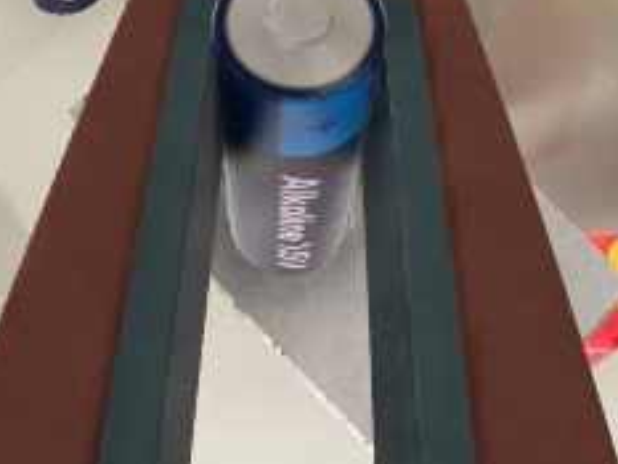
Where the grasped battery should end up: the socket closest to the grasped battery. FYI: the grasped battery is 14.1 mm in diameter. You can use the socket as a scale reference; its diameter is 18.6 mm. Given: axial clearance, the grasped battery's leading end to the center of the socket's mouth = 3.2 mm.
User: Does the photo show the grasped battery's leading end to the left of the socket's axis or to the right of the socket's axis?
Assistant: left
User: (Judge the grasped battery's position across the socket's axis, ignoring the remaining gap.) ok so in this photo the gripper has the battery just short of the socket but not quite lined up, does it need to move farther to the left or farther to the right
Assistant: farther to the right
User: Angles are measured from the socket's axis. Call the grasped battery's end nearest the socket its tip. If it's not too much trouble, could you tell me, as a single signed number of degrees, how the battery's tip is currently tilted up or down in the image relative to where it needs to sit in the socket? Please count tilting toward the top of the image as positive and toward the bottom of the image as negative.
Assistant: -10.0°
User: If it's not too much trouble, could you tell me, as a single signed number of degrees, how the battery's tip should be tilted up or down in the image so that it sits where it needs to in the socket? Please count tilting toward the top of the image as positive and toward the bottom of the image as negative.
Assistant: +10.0°
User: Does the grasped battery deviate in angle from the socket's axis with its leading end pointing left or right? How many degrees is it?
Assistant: 1.0° left
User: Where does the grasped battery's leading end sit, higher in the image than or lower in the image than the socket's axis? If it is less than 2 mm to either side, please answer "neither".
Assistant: lower
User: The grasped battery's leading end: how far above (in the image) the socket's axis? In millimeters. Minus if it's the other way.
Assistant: -5.3
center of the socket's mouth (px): (293, 187)
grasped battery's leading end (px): (287, 223)
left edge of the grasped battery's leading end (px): (230, 222)
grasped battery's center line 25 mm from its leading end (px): (292, 143)
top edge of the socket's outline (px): (292, 117)
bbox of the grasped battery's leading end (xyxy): [231, 171, 343, 277]
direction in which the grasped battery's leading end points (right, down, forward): [-0.02, 0.52, 0.86]
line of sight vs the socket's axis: 11.0°
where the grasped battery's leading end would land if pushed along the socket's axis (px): (287, 227)
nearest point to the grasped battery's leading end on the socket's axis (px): (293, 182)
